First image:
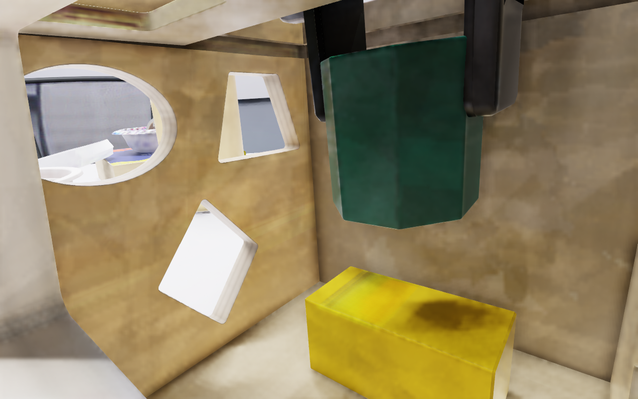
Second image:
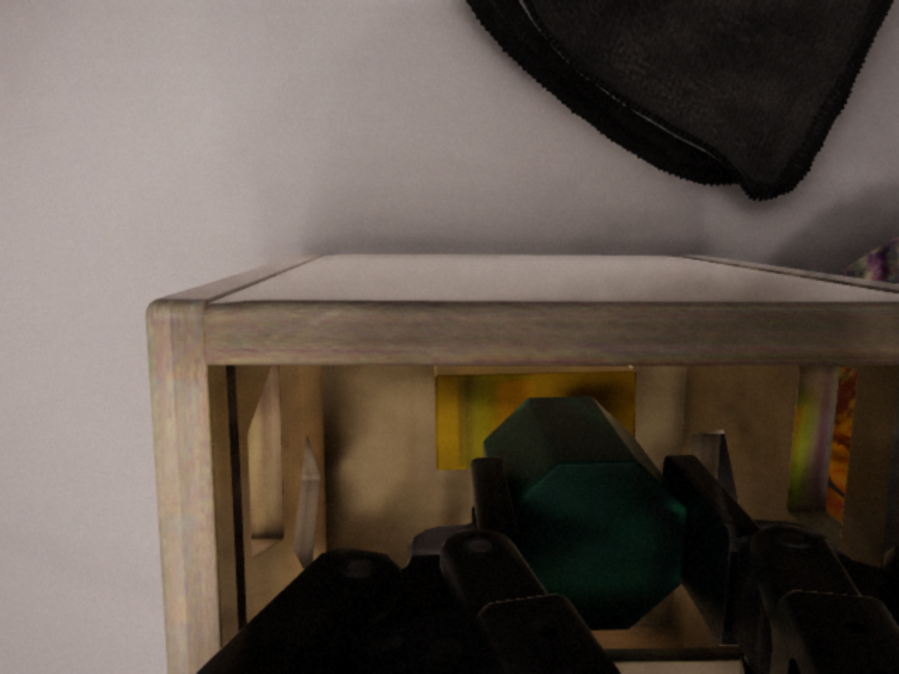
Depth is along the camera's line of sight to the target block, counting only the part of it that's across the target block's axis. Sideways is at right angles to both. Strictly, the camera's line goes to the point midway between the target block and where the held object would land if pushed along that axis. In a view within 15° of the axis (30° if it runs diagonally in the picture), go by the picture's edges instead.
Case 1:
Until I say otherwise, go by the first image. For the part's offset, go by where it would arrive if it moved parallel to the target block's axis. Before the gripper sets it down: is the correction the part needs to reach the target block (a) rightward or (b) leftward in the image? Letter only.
a
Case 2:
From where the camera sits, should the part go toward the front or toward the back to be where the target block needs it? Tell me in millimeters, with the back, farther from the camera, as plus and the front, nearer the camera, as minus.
+2.0 mm
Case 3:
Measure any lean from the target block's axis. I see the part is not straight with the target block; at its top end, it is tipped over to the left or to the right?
It is tipped to the left.
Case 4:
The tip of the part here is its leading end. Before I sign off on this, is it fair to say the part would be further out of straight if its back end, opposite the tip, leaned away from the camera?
No
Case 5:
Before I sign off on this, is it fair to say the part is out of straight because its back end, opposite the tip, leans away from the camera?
No
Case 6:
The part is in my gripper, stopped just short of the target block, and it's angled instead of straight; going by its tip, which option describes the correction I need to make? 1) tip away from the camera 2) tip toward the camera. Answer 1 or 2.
2
